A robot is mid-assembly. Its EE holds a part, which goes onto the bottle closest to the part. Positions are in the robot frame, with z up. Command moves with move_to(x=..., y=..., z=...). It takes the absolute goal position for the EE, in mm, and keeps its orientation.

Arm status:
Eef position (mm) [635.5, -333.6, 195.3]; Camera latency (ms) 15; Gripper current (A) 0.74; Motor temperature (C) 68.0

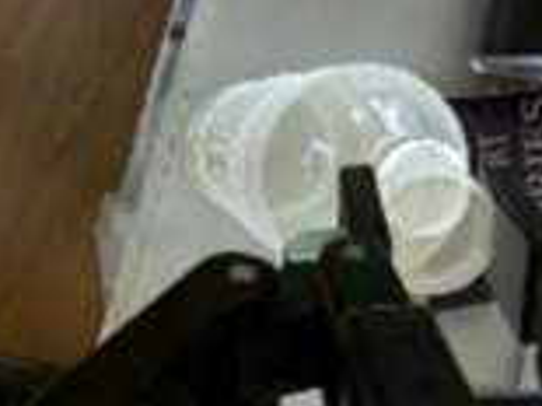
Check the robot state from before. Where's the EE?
[635.5, -333.6, 195.3]

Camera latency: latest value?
15 ms

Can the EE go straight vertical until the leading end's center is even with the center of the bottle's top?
move_to(x=635.5, y=-333.6, z=187.4)
